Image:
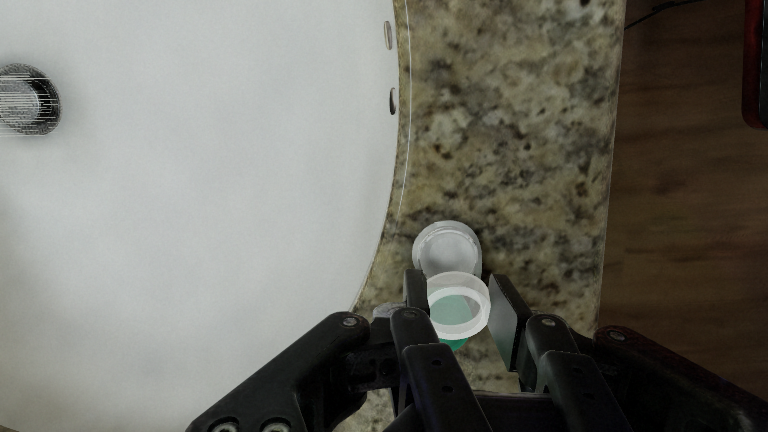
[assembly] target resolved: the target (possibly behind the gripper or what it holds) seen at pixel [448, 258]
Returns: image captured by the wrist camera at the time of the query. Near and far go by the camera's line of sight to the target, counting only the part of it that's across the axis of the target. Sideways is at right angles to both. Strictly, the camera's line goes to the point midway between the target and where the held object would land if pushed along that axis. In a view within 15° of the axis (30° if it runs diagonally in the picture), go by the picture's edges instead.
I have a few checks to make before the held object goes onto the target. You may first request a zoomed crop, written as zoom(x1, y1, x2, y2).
zoom(330, 190, 530, 390)
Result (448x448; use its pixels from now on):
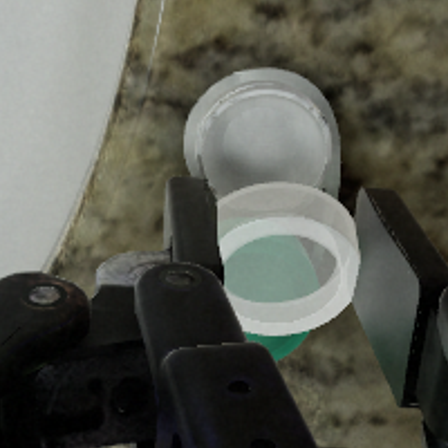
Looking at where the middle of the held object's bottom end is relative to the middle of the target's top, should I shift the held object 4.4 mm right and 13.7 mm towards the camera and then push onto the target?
Not yet. Swing the held object's back end 6° right and 13° towards the camera, pivoting on its leading end. Then make that move, and slide it straight on.
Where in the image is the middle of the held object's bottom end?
(273, 246)
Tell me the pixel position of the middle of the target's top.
(264, 153)
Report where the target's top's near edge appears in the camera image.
(243, 92)
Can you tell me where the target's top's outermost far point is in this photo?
(285, 212)
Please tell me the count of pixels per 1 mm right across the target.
5.1
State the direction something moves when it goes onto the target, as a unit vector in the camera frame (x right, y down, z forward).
[0.00, -0.28, 0.96]
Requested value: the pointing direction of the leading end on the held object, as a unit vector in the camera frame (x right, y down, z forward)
[0.02, -0.51, 0.86]
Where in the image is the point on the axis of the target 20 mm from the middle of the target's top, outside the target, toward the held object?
(281, 196)
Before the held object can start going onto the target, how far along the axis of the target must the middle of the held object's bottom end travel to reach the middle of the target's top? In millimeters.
11.7 mm
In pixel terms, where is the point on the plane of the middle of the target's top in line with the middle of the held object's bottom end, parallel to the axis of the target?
(264, 219)
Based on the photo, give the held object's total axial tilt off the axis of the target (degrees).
15°
